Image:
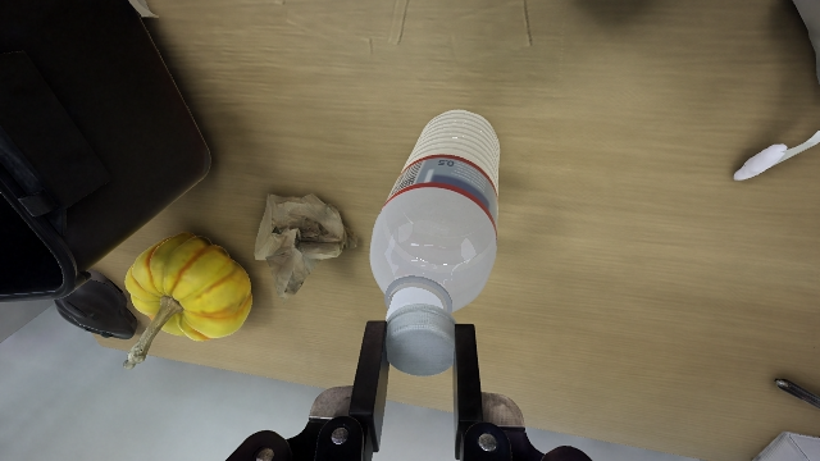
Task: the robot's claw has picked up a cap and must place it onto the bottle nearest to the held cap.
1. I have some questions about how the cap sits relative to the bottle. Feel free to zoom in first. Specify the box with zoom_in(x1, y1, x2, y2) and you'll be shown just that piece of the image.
zoom_in(360, 260, 510, 410)
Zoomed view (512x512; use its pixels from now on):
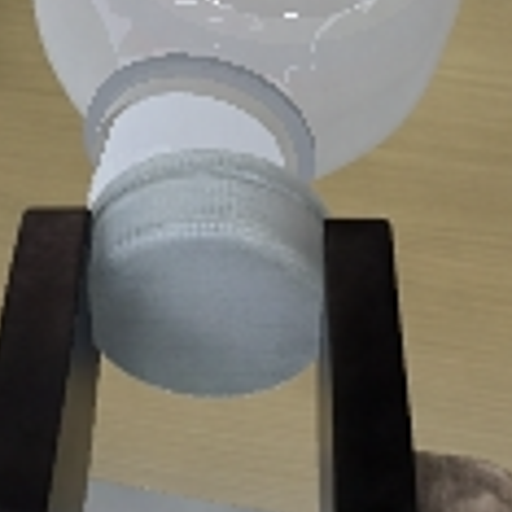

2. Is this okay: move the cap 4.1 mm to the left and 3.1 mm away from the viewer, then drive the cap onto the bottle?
Not yet. Tilt the cap's back end 7 degrees to the left and 2 degrees away from the viewer, pivoting on its leading end. Then make that move, and guide it straight on.
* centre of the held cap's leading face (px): (211, 239)
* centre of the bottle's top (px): (180, 216)
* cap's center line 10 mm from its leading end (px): (206, 311)
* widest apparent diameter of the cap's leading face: 250 px
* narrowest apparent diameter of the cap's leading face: 175 px
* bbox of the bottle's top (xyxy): [89, 146, 274, 281]
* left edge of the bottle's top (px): (88, 191)
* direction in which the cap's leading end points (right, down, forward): [0.07, -0.54, 0.84]
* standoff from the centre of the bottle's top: 4.8 mm
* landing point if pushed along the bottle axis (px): (218, 207)
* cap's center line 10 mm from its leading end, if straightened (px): (194, 311)
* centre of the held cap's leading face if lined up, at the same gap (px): (171, 247)
